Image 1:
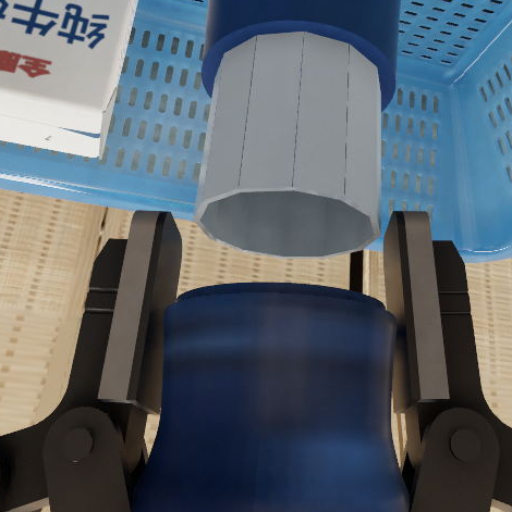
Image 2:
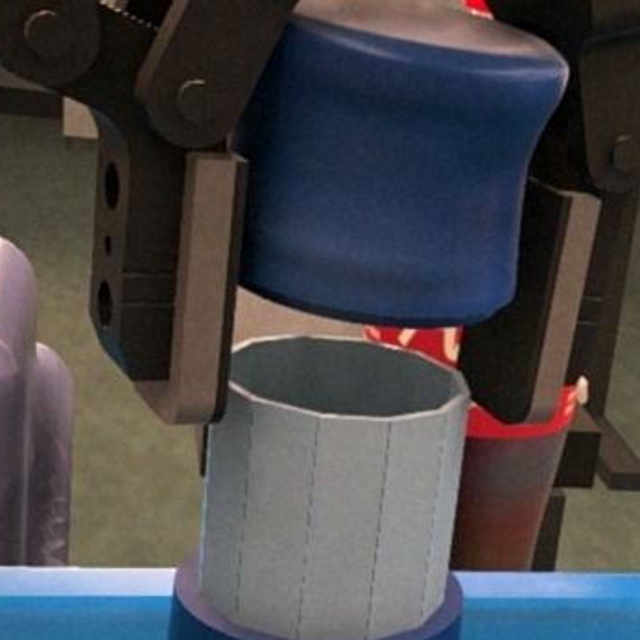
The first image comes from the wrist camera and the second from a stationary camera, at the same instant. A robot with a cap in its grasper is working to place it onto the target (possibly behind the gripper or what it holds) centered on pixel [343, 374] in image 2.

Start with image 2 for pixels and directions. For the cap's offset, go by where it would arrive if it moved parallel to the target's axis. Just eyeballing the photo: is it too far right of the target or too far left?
It's too far right.

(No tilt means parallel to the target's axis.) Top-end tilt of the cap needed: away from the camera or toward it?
The top end needs tilting 2° away from the camera.

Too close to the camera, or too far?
Too close.

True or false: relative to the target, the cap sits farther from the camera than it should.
False

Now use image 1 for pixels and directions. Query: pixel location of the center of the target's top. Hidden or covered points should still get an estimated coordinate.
(287, 227)

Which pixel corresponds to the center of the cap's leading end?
(281, 307)

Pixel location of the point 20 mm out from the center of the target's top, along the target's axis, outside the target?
(279, 324)

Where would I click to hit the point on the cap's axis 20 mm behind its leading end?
(276, 416)

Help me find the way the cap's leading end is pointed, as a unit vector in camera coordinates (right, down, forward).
[0.03, -0.90, 0.43]

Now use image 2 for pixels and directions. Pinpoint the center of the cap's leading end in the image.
(359, 278)

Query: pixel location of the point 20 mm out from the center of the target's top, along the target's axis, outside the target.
(355, 247)

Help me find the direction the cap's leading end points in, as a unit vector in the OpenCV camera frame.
[-0.22, 0.91, 0.36]

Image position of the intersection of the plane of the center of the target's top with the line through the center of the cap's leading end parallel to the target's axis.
(349, 380)

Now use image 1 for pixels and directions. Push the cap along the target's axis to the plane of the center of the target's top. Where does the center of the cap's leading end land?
(286, 232)
